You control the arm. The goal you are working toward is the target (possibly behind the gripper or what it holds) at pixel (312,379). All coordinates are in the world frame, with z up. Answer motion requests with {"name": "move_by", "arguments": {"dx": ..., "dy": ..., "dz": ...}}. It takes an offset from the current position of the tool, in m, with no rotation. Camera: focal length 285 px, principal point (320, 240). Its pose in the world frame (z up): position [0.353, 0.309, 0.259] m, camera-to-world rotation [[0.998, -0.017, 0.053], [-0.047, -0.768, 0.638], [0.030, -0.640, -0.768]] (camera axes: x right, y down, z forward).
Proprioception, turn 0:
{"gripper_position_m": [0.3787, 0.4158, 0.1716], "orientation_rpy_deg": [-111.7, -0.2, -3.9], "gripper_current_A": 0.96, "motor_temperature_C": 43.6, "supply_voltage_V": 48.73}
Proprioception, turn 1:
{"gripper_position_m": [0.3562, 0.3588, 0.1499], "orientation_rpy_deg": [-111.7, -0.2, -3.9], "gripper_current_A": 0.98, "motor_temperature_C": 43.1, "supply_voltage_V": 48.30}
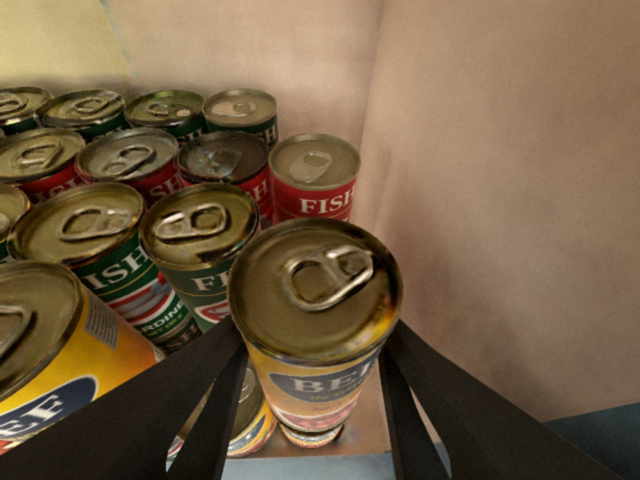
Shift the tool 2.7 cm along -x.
{"name": "move_by", "arguments": {"dx": -0.0270, "dy": 0.0000, "dz": 0.0000}}
